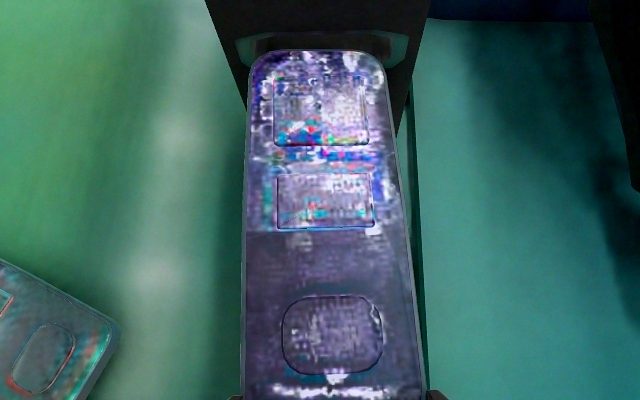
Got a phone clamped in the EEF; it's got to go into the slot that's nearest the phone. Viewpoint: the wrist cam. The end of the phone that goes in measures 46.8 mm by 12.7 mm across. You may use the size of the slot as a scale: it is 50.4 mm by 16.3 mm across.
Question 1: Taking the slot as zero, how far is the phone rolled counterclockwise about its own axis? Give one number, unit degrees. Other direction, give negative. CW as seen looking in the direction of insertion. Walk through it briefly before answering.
Across its leading end, its midline runs from (267, 57) to (364, 57)
Matched to the slot, that would run from (268, 60) to (364, 53)
So it's rolled about 5° clockwise
=> -5

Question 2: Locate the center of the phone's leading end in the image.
(316, 57)

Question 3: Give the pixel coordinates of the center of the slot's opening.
(321, 51)

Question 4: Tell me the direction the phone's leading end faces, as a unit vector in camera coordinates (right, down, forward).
[-0.04, -0.93, 0.37]

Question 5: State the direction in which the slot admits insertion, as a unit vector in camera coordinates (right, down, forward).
[0.01, -0.93, 0.37]

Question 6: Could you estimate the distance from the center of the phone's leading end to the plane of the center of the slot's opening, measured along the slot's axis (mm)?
2.7 mm

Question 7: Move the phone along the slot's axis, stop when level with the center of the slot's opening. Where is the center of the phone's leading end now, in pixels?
(316, 51)

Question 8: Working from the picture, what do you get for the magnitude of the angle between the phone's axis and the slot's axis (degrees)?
3°
